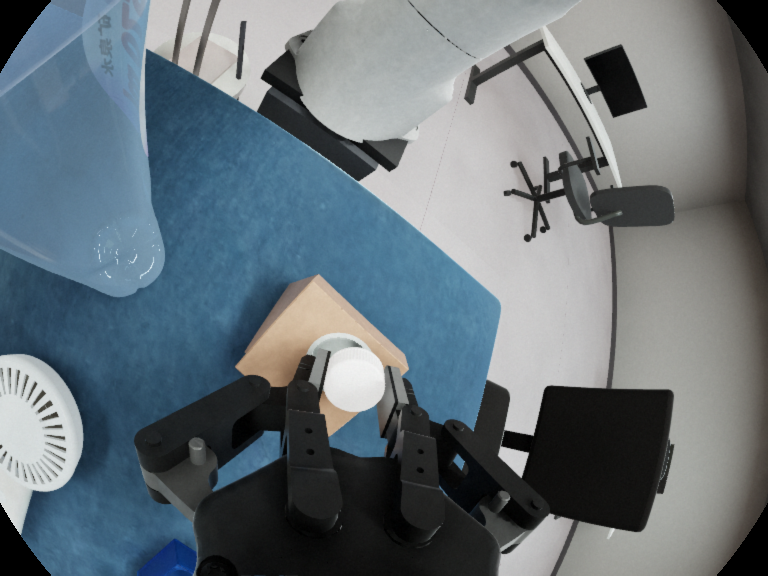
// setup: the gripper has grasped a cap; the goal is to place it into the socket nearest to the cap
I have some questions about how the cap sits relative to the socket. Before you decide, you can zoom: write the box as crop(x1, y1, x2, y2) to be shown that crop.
crop(290, 260, 450, 420)
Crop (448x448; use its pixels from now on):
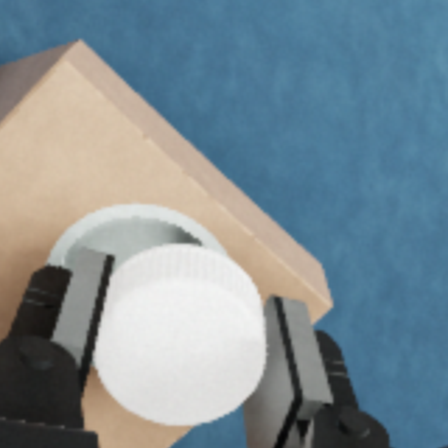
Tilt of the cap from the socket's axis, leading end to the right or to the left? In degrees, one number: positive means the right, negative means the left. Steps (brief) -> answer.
Leading end at (180, 319)
10 mm back along its center line: (180, 344)
If it were straight, that would be at (178, 344)
The difference has a component of 1.3 px to the right
At about 5.5 px/mm, that's 1.3 / 5.5 = 0.2 mm
Its rear end leans asin(0.2 / 10) = 1° that way, so its leading end points to the left
Answer: -1
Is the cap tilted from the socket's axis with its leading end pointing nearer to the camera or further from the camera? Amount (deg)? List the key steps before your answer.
Leading end at (180, 319)
10 mm back along its center line: (180, 344)
If it were straight, that would be at (178, 344)
The difference has a component of 0.8 px nearer to the camera
At about 4.71 px/mm, that's 0.8 / 4.71 = 0.2 mm
Its rear end leans asin(0.2 / 10) = 1° that way, so its leading end points further from the camera
Answer: Further, 1°
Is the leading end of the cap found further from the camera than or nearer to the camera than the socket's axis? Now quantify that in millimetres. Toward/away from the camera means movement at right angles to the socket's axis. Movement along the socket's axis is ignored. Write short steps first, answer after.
Leading end at (180, 319), socket at (139, 295)
Gap along the axis ≈ 20.4 mm
Pushed straight in, it lands at (183, 275)
Its miss has a component of 25.9 px nearer to the camera
Scale that way ≈ 4.13 px/mm
Offset = 25.9 / 4.13 = 6.3 mm
Answer: Nearer, 6.3 mm
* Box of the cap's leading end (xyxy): [97, 243, 262, 389]
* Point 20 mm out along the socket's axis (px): (131, 340)
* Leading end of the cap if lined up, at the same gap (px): (131, 341)
